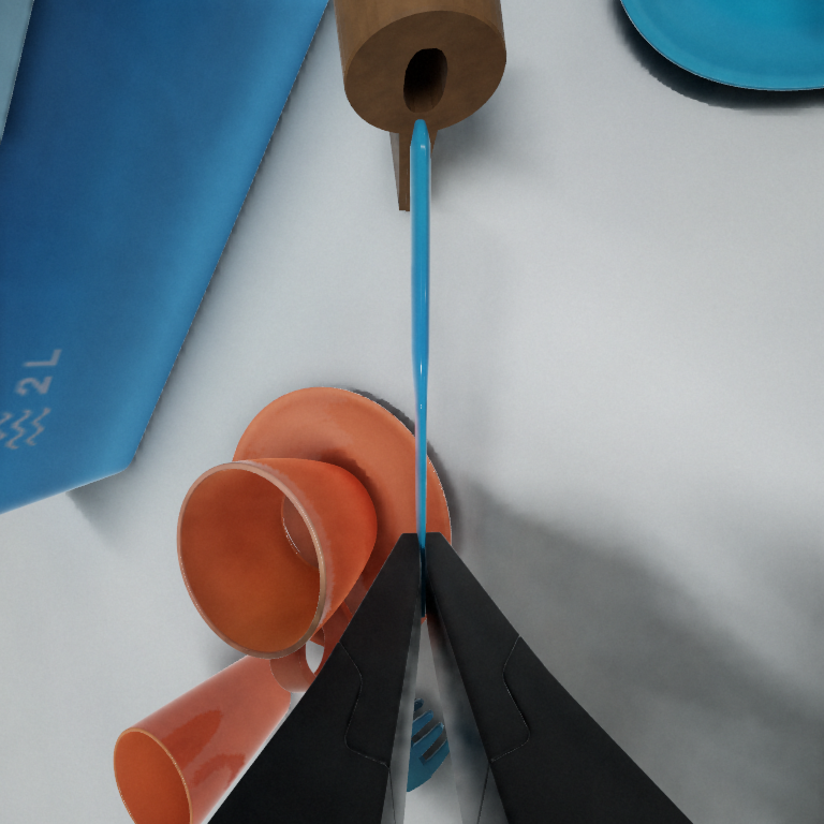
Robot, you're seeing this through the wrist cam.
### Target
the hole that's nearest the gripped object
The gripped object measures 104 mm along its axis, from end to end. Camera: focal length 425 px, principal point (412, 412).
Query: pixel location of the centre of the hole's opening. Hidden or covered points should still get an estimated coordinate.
(425, 83)
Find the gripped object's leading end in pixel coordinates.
(419, 123)
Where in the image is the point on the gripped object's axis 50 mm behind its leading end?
(420, 381)
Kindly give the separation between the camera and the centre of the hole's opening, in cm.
10.8 cm
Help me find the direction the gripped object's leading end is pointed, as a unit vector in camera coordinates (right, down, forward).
[0.00, -0.98, -0.20]
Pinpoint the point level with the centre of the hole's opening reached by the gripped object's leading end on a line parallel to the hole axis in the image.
(413, 68)
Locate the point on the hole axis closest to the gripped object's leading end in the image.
(431, 135)
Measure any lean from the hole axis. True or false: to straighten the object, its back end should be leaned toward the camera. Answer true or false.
true
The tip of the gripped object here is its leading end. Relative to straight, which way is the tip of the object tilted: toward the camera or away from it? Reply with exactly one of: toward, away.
toward
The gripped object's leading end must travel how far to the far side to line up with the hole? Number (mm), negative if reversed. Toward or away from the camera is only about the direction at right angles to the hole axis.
4
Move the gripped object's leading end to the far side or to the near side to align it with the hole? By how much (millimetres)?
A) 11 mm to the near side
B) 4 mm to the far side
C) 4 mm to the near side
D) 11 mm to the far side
B
